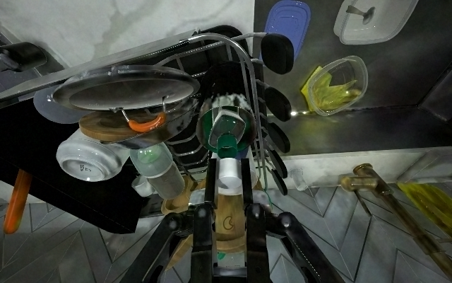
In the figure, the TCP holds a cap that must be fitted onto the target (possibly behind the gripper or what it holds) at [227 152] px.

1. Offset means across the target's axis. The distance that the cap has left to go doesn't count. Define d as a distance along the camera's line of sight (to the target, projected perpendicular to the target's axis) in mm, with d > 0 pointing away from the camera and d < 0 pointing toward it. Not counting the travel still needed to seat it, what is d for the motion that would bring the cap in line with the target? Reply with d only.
-3
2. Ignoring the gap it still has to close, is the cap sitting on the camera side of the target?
No
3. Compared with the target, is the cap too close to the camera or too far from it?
Too far
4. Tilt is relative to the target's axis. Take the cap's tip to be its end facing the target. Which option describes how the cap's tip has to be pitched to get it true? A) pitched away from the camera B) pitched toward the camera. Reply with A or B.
A
